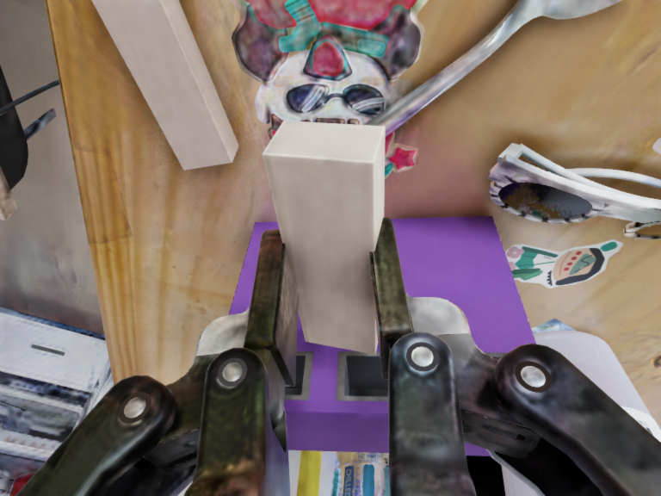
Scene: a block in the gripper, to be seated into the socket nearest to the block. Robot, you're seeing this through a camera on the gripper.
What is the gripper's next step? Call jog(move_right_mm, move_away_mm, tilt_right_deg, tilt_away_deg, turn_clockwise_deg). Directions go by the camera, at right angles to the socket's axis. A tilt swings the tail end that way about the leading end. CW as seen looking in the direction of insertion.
jog(11.9, -3.4, 0, 1, -11)
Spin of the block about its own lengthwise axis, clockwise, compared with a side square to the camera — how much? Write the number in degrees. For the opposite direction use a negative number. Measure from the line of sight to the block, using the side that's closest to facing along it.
+18
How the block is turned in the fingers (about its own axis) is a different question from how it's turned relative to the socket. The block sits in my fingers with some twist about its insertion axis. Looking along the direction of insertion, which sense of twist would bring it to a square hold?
Counterclockwise
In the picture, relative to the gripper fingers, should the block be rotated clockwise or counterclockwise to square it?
It should be rotated counterclockwise.
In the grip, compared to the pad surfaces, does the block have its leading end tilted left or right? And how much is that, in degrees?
Left, 2 degrees
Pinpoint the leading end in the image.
(344, 330)
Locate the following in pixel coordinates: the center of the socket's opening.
(379, 375)
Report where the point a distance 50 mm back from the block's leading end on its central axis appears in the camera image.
(333, 223)
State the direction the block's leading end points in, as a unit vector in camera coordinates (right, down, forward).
[0.08, 0.70, 0.71]
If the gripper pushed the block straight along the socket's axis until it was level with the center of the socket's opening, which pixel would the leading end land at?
(348, 368)
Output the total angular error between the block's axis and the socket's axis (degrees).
1 degree
